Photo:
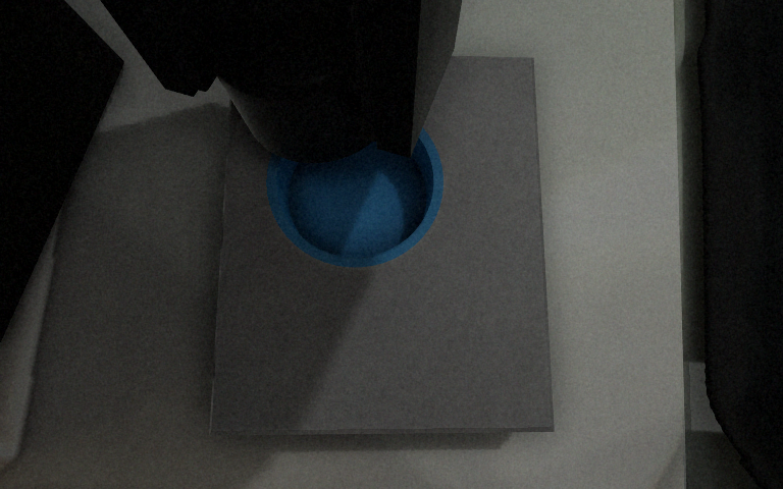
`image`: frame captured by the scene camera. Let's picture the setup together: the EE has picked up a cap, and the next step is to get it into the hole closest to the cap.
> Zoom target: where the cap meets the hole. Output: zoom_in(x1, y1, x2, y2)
zoom_in(70, 0, 450, 380)
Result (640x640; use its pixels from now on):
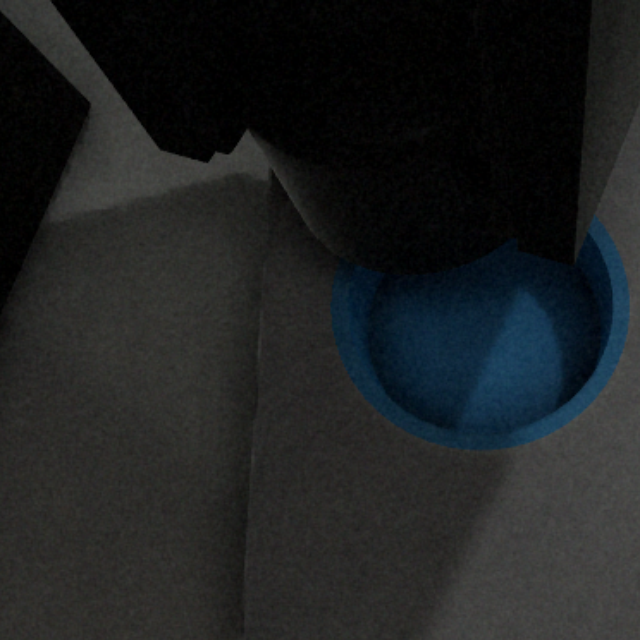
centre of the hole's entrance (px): (481,302)
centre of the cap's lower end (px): (421,164)
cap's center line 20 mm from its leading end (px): (383,42)
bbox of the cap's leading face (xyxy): [294, 64, 550, 276]
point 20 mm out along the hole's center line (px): (474,248)
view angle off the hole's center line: 17.6°
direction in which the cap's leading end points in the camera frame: [0.05, 0.33, 0.94]
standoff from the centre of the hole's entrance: 7.2 mm
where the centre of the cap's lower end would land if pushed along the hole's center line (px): (427,189)
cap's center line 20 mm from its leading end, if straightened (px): (399,71)
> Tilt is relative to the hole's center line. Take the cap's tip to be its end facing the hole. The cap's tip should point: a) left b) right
a
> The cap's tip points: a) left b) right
b
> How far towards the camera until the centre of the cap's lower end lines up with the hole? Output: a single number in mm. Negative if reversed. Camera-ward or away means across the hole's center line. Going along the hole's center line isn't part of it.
17.9
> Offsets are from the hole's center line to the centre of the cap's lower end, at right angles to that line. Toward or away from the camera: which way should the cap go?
Toward the camera
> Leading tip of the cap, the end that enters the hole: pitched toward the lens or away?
Toward the lens
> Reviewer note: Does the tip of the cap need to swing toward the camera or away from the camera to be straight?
The tip needs to swing 11.5° away from the camera.
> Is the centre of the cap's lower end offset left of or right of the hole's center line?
left
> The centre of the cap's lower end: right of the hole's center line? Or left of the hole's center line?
left
